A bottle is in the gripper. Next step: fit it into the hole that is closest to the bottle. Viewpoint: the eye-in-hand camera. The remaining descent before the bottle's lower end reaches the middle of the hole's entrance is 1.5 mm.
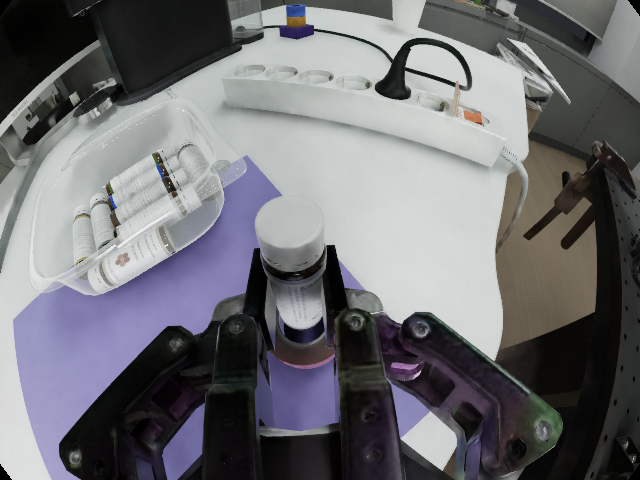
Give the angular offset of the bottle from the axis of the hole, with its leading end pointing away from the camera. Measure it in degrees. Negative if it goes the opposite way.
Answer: -5

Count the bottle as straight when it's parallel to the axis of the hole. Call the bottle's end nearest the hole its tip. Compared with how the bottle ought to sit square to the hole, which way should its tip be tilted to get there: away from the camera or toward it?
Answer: Away from the camera

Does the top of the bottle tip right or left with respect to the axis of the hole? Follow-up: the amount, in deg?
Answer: Right, 1 degree

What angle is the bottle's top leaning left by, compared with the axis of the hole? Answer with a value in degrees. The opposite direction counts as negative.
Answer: -1

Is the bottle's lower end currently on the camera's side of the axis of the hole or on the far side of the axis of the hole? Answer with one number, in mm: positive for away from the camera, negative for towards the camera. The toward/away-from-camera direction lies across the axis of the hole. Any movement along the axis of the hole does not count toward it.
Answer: 4.4

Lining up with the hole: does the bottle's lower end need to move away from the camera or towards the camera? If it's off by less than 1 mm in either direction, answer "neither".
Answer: Towards
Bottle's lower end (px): (301, 310)
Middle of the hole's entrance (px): (303, 319)
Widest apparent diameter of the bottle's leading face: 43 px
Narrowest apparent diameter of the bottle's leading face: 39 px
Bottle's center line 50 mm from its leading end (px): (295, 264)
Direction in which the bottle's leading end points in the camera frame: [-0.01, 0.58, 0.81]
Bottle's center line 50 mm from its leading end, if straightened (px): (294, 274)
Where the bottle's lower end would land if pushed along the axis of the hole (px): (301, 311)
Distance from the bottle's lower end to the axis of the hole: 4.4 mm
